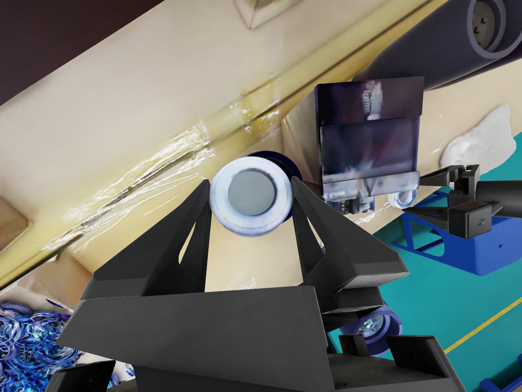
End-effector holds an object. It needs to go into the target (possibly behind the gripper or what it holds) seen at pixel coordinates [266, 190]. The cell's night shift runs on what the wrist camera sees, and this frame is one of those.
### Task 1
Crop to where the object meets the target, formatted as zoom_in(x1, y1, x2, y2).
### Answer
zoom_in(170, 130, 340, 300)
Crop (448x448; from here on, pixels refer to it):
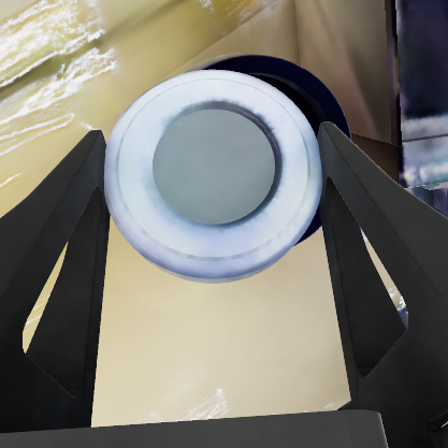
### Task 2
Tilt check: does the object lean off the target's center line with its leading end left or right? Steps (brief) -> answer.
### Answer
Leading end at (214, 180)
10 mm back along its center line: (214, 169)
If it were straight, that would be at (217, 188)
The difference has a component of 2.5 px left
At about 3.61 px/mm, that's 2.5 / 3.61 = 0.7 mm
Its back end leans asin(0.7 / 10) = 4° that way, so its leading end points right
Answer: Right
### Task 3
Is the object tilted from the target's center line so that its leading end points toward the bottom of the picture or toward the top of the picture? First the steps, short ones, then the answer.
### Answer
Leading end at (214, 180)
10 mm back along its center line: (214, 169)
If it were straight, that would be at (217, 188)
The difference has a component of 17.6 px toward the top of the picture
At about 3.54 px/mm, that's 17.6 / 3.54 = 5.0 mm
Its back end leans asin(5.0 / 10) = 30° that way, so its leading end points toward the bottom of the picture
Answer: Down
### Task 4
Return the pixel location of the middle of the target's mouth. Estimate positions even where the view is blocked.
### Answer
(254, 160)
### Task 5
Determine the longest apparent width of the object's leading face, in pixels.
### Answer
201 px
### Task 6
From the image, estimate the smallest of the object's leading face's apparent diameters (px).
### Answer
191 px
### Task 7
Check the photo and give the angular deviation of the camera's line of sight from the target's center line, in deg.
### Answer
13°
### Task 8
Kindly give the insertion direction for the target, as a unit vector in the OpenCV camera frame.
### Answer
[-0.13, -0.19, 0.97]
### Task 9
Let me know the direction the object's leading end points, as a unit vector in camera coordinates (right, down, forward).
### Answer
[-0.05, 0.32, 0.95]
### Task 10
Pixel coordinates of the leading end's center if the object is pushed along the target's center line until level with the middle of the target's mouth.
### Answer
(208, 165)
